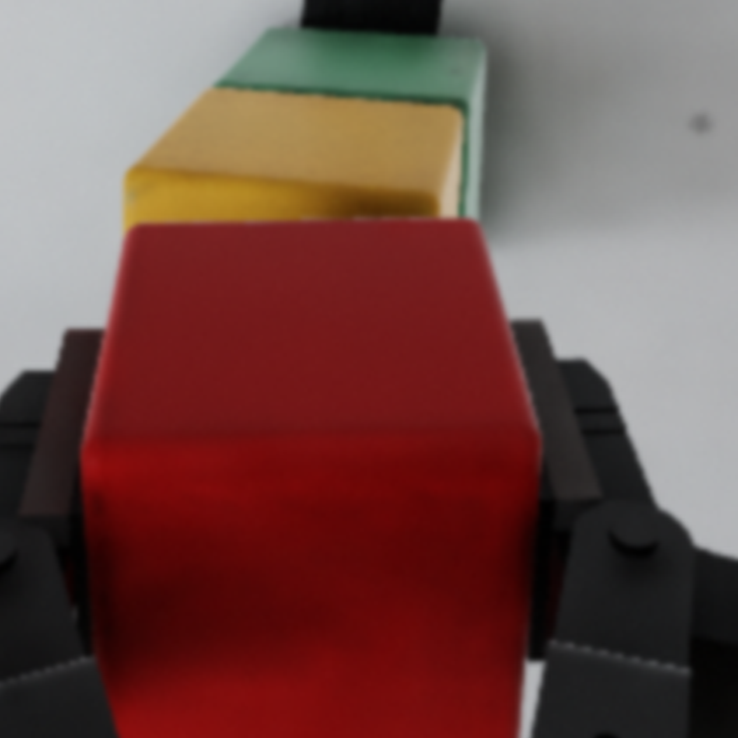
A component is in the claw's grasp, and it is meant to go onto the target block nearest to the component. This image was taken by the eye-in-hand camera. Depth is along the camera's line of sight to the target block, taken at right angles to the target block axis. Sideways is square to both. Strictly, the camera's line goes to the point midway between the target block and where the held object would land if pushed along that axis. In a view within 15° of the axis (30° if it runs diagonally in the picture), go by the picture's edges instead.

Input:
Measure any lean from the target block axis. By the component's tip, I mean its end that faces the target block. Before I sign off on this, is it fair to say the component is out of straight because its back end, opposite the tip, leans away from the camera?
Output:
Yes
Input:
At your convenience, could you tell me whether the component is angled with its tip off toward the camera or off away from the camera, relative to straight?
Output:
Toward
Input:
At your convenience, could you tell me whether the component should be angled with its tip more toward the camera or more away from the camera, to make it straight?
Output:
Away
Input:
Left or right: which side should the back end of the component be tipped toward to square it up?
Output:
Left
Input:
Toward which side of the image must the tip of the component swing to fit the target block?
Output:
Right
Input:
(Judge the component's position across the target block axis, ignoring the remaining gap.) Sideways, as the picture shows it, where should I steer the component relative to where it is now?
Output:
Further left
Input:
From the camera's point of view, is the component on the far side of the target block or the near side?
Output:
The near side
